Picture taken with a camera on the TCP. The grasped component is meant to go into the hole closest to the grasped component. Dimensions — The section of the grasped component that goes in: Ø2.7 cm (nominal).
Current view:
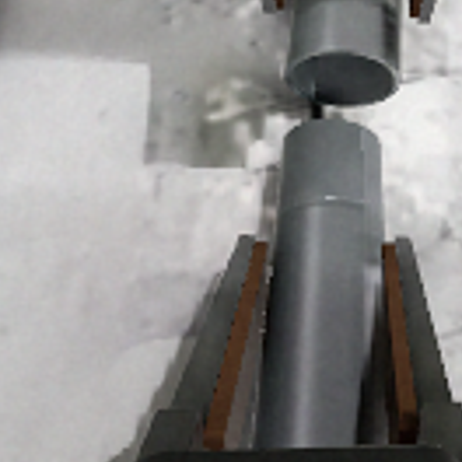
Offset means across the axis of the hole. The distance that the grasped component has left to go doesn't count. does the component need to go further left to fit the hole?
no
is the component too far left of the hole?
yes
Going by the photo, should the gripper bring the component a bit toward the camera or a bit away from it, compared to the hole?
A bit toward the camera, 5.1 mm.
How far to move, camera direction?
5.1 mm toward the camera.
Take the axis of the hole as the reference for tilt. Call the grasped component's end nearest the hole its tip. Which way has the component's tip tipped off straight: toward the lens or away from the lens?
Away from the lens, by 9°.
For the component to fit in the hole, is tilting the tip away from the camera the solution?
No
